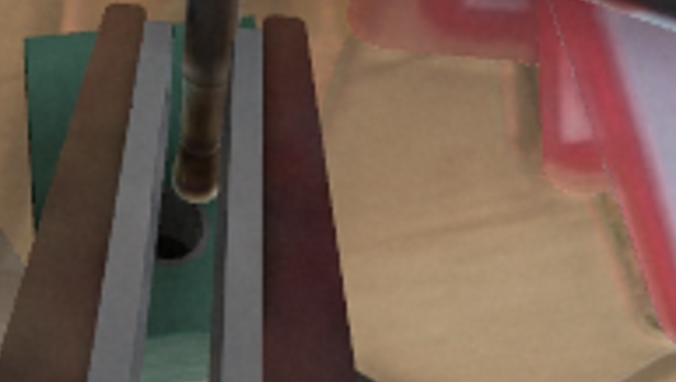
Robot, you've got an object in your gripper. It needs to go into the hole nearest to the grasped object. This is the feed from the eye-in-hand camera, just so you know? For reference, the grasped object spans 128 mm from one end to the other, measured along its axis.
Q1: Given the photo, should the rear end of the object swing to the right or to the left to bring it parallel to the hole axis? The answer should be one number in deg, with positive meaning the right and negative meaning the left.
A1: 2.7
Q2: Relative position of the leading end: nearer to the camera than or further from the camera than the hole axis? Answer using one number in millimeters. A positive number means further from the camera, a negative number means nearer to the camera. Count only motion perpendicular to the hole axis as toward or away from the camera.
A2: 2
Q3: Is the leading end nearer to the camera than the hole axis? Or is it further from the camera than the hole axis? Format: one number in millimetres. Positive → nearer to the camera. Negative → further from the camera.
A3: -2
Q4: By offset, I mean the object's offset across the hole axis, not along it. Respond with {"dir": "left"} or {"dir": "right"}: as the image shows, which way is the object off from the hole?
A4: {"dir": "right"}
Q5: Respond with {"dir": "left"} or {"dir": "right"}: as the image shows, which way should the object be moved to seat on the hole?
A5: {"dir": "left"}
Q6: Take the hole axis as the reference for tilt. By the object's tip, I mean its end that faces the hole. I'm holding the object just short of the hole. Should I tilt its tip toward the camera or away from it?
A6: Away from the camera.
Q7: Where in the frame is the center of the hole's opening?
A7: [168, 225]
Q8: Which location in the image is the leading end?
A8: [196, 184]
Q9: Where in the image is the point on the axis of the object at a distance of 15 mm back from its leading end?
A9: [204, 97]
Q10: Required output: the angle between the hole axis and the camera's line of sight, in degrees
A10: 20.3°
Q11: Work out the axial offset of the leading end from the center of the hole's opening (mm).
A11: 10 mm
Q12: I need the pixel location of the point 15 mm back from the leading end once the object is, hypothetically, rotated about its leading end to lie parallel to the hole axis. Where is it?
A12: [206, 130]
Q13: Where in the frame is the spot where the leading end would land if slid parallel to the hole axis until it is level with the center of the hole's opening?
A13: [190, 212]
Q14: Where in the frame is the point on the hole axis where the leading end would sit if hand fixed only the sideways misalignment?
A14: [172, 198]
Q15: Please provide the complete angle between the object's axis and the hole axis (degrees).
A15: 17.6°
